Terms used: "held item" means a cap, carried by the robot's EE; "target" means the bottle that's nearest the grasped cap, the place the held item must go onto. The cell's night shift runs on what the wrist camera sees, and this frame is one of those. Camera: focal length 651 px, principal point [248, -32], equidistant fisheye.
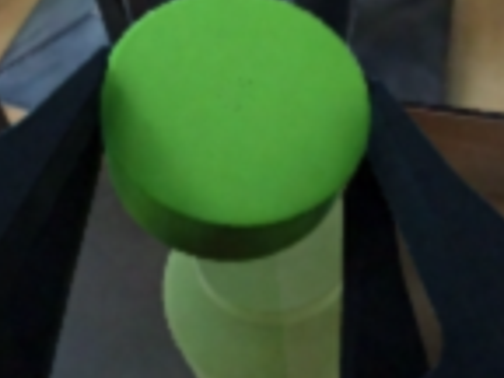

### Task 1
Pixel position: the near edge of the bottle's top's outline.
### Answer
[285, 312]
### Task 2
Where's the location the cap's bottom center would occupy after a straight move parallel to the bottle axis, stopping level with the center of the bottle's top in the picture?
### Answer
[242, 232]
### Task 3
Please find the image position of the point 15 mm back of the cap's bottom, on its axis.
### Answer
[234, 113]
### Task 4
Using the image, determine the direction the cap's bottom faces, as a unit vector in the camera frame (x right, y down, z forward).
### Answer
[-0.11, 0.66, 0.75]
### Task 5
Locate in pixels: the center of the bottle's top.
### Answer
[273, 235]
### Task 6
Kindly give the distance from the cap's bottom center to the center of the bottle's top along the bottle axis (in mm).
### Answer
40.2 mm
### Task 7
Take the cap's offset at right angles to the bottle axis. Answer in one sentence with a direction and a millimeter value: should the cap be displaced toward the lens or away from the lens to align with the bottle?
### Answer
It should be displaced 2.1 mm toward the lens.
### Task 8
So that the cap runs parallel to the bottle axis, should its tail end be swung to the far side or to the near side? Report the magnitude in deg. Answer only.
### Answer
far side, 8.3°
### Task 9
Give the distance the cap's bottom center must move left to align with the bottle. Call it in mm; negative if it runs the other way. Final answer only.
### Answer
-7.5
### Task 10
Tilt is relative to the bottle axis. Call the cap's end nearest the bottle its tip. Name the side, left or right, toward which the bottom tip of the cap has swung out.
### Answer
left
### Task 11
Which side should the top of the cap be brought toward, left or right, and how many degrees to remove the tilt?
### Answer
Left, 9.7°
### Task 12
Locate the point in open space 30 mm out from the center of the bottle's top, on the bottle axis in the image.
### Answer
[267, 177]
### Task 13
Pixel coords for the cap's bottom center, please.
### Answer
[226, 148]
